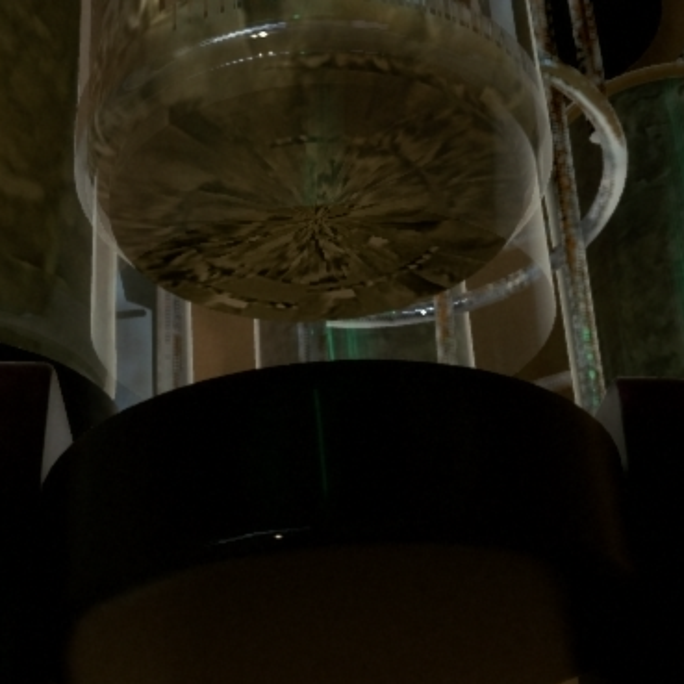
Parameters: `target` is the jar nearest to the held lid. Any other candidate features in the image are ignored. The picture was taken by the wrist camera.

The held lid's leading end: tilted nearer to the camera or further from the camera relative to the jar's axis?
Further
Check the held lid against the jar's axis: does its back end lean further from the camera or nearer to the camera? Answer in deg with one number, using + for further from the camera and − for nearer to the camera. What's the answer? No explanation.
-4
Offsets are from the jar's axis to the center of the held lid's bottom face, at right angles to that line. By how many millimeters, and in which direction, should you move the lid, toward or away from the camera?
2 mm away from the camera
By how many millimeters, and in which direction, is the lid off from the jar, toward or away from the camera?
2 mm toward the camera
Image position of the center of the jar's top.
(317, 220)
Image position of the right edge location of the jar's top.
(524, 208)
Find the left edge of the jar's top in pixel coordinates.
(110, 232)
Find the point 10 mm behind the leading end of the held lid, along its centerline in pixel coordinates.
(341, 626)
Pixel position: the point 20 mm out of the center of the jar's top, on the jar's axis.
(330, 422)
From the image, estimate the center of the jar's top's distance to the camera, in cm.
11.5 cm
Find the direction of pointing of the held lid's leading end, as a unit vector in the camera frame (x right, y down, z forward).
[-0.07, -0.89, 0.46]
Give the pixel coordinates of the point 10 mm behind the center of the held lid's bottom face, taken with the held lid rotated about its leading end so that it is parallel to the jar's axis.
(340, 628)
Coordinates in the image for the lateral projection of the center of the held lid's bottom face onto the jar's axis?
(336, 514)
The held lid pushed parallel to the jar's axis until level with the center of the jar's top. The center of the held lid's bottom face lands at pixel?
(314, 207)
